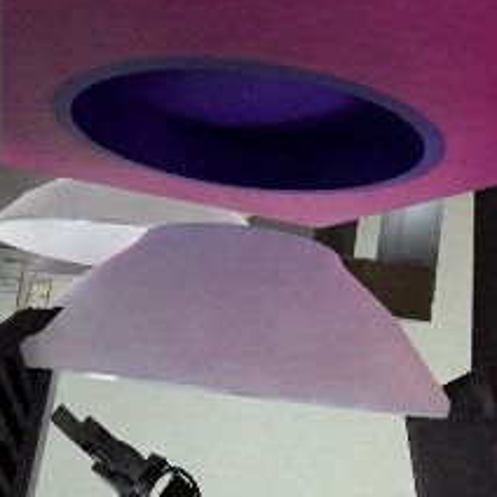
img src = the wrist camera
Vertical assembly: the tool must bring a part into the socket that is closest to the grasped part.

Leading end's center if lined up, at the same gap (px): x=233, y=248
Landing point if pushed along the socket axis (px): x=252, y=151
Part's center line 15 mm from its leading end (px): x=230, y=337

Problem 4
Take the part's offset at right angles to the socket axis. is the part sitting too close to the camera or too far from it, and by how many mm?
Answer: too far from the camera, 2.9 mm

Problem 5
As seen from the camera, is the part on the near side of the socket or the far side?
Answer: far

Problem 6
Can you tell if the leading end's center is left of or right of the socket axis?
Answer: Right

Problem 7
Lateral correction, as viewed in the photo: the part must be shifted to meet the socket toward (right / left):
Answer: Left

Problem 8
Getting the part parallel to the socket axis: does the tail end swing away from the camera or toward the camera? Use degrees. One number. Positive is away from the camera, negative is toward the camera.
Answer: 5.7

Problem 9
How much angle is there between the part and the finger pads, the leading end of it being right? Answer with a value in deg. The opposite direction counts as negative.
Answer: 0.7
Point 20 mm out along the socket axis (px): x=232, y=253
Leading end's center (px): x=240, y=252
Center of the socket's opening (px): x=245, y=145
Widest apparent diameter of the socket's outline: 356 px
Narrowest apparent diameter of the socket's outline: 115 px
